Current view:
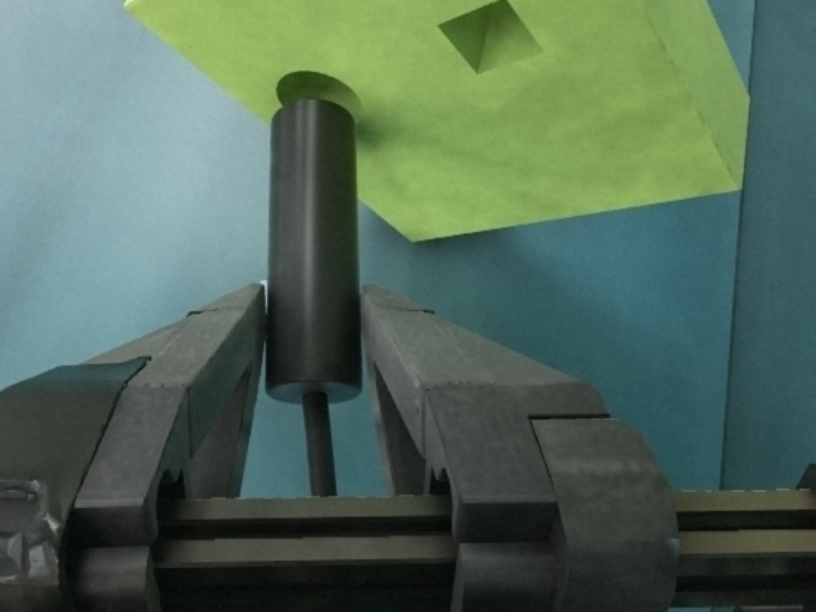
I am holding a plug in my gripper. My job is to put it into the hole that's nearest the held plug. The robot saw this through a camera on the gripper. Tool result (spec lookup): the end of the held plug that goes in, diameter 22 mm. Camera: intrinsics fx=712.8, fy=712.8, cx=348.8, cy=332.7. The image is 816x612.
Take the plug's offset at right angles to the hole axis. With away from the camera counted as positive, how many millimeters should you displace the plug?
-2 mm

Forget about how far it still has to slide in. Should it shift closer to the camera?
Yes

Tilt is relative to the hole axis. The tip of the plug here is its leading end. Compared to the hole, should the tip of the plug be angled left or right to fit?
Right.

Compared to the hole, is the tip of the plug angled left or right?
Left.

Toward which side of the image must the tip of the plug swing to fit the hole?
Right

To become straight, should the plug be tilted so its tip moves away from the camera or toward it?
It should be tilted so its tip moves toward the camera.

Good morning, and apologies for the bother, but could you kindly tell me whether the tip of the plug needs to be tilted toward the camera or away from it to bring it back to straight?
Toward

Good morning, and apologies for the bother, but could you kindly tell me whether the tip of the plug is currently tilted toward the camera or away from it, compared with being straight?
Away
